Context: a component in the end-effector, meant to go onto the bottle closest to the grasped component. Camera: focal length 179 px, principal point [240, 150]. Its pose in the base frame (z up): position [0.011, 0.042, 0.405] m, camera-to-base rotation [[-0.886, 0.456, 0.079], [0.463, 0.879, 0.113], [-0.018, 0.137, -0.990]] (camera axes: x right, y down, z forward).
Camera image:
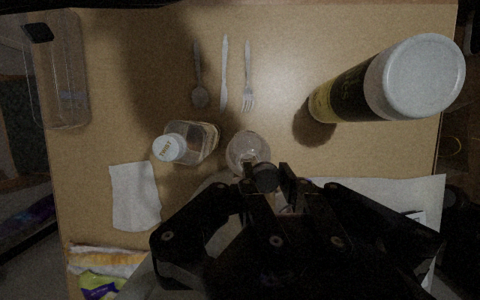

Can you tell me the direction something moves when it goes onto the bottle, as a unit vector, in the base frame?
[0.00, 0.00, -1.00]
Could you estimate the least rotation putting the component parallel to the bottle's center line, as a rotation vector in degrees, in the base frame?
[11, -2, 0]
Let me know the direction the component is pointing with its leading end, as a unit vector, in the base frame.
[-0.03, -0.18, -0.98]
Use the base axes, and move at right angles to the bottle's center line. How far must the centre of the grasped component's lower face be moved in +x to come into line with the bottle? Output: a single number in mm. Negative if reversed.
10.1
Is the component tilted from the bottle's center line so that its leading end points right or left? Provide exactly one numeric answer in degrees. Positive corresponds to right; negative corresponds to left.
-3.4
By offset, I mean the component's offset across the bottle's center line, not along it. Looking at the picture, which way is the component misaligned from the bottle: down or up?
Down
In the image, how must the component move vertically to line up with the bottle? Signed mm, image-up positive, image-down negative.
+4.7 mm
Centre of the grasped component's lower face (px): [264, 175]
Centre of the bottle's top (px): [248, 162]
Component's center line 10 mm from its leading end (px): [266, 180]
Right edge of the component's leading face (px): [279, 175]
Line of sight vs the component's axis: 28.0°
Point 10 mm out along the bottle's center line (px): [248, 164]
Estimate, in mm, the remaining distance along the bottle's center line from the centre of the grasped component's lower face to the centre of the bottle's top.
Unclear from nearly end-on: probably 20 to 42 mm. A side view would settle it.
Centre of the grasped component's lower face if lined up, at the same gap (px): [249, 171]
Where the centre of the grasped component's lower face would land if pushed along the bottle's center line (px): [260, 166]
